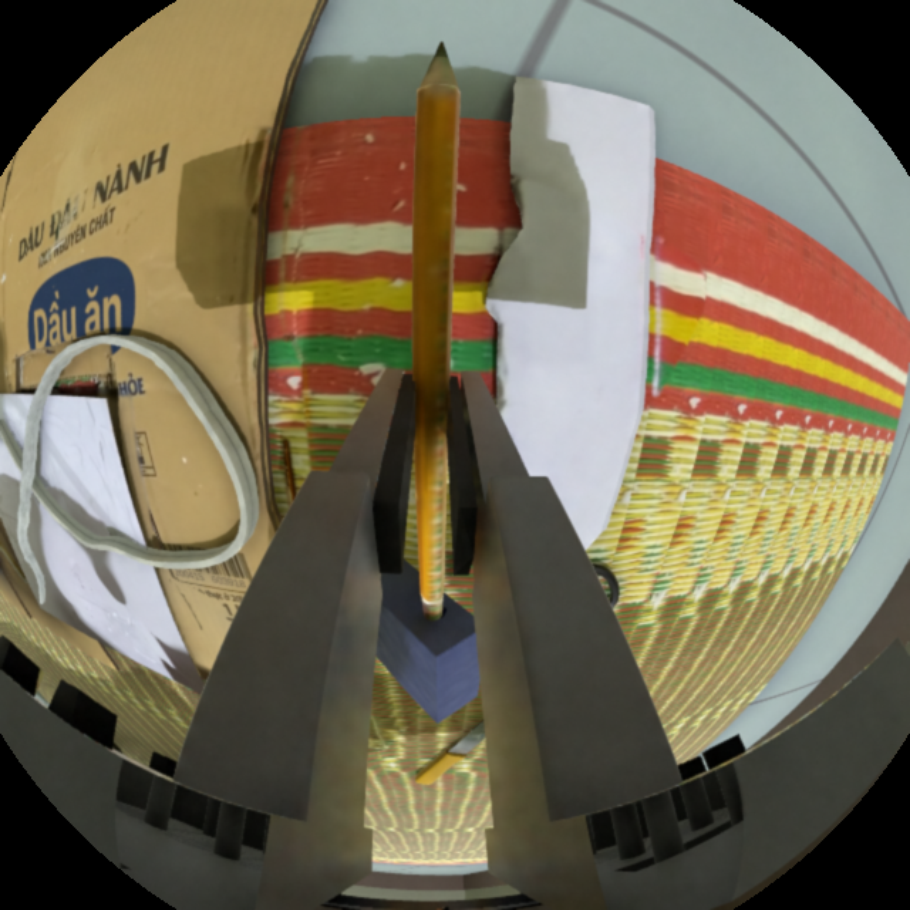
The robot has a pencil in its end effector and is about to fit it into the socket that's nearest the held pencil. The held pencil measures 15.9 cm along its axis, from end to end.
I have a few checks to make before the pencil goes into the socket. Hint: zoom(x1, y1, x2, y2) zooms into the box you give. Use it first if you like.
zoom(340, 530, 490, 680)
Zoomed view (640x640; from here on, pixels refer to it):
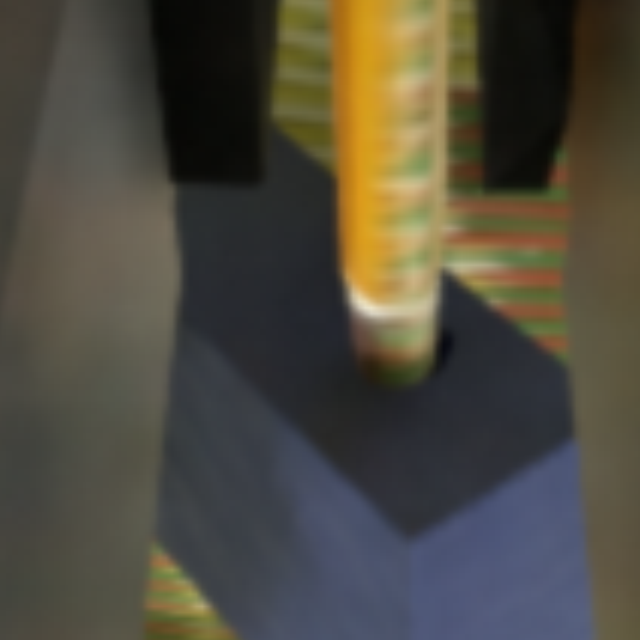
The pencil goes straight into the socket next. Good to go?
Not yet. Swing the pencil's rear end 12° to the far side, pivoting on its leading end. Shift the pencil 0.7 mm right and 2.1 mm to the far side. Then guide it straight in.
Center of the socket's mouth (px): x=403, y=346
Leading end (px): x=394, y=359
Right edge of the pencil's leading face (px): x=434, y=359
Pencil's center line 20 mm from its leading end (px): x=392, y=221
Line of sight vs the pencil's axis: 32°
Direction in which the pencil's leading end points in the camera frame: [-0.04, 0.83, 0.55]
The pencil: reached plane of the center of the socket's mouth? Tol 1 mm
Yes
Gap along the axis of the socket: 0.6 mm
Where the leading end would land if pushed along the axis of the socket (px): x=394, y=364
